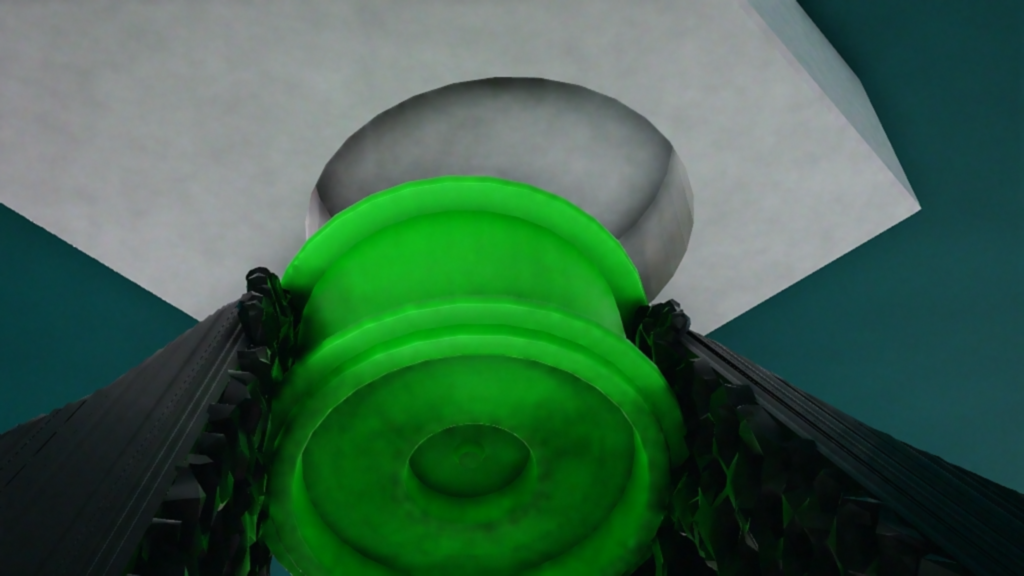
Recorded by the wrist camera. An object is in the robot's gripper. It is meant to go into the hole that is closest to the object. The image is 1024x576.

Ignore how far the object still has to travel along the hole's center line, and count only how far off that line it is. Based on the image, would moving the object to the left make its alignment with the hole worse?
Yes
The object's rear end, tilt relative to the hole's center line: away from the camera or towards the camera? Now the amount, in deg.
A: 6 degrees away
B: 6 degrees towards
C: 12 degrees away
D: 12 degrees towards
D
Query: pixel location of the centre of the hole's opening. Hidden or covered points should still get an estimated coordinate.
(501, 236)
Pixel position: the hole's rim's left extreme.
(307, 253)
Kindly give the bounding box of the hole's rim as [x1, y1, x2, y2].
[305, 77, 693, 363]
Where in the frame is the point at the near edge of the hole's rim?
(490, 77)
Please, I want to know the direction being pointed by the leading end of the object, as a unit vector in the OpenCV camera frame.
[-0.08, -0.55, 0.83]
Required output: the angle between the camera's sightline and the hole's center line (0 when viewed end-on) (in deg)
43
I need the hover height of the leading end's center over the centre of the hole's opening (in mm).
12.3
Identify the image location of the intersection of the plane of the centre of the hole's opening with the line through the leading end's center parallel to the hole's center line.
(453, 240)
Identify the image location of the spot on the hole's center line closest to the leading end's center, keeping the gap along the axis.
(511, 328)
